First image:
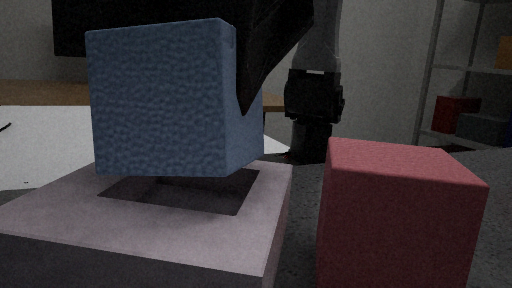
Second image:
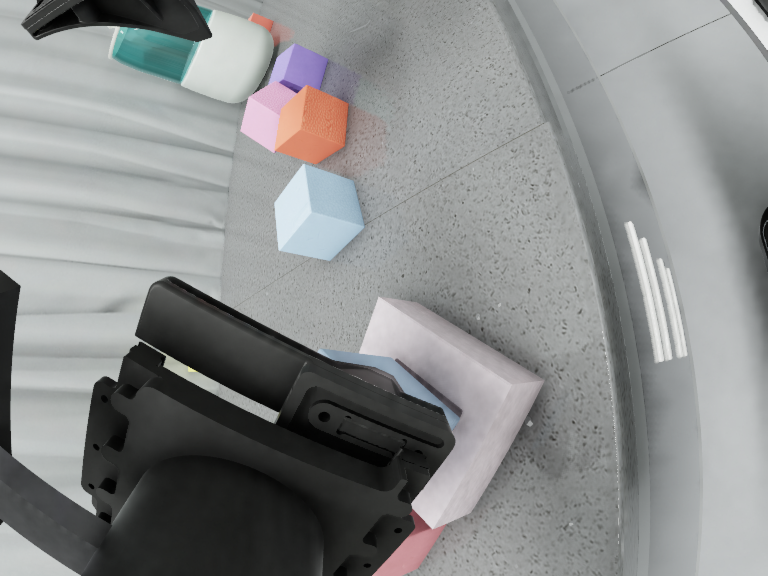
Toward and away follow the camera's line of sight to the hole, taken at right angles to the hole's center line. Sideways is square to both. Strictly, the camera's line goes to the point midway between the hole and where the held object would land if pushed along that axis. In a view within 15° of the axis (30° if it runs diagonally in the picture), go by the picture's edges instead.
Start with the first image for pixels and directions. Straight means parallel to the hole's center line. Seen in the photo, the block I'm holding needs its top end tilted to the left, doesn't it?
No
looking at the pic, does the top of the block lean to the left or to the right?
left
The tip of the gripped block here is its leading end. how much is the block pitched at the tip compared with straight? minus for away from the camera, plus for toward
+9°
